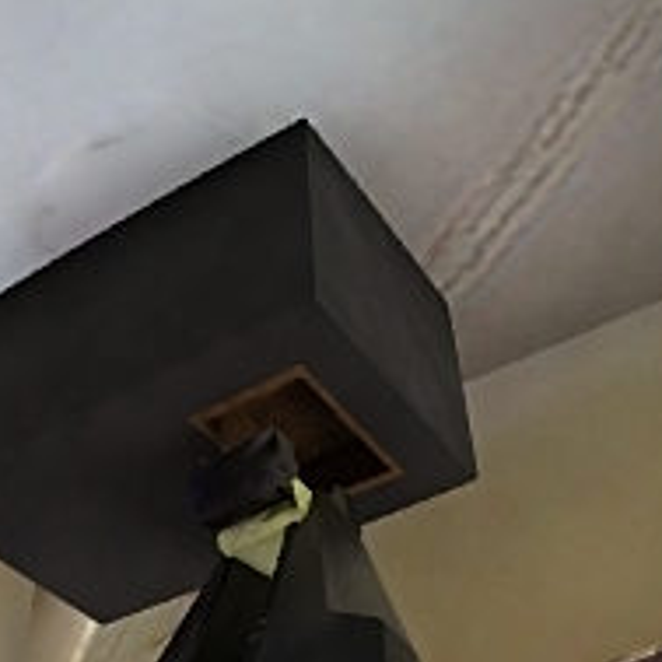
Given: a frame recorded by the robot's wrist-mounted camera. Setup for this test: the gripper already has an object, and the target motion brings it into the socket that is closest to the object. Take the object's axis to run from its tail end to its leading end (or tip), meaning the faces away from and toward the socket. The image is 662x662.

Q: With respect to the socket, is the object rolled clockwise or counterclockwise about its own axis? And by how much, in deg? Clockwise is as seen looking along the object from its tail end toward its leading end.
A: 3° clockwise
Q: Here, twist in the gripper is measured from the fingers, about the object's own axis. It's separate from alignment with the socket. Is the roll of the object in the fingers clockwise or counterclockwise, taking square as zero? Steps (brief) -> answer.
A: Across its leading end, its midline runs from (238, 489) to (306, 456)
Square in the fingers, that would run from (240, 491) to (303, 454)
So it's rolled about 5° clockwise
Final answer: clockwise
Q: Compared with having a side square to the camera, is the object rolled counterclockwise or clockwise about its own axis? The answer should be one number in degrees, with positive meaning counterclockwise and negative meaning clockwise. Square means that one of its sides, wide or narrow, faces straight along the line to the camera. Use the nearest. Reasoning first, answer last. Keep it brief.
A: Across its leading end, its midline runs from (238, 489) to (306, 456)
Square to the camera, that would run from (232, 480) to (311, 465)
So it's rolled about 25° counterclockwise
Final answer: 25
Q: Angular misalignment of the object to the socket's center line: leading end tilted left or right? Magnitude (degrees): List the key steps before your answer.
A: Leading end at (272, 473)
10 mm back along its center line: (286, 552)
If it were straight, that would be at (273, 552)
The difference has a component of 13.5 px right
At about 10.11 px/mm, that's 13.5 / 10.11 = 1.3 mm
Its tail end leans asin(1.3 / 10) = 7° that way, so its leading end points left
Final answer: 7° left
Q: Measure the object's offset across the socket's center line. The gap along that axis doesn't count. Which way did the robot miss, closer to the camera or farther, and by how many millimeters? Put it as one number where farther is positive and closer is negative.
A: +2.5 mm
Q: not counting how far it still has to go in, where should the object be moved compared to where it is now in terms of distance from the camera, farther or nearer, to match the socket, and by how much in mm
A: nearer, 2.5 mm
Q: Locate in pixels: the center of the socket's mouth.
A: (300, 447)
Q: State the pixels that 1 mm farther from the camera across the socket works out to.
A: 6.1
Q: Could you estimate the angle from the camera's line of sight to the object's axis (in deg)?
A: 53
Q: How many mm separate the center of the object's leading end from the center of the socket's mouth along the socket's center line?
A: 1.4 mm
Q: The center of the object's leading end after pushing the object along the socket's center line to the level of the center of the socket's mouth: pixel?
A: (271, 462)
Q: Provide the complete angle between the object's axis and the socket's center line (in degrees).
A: 8
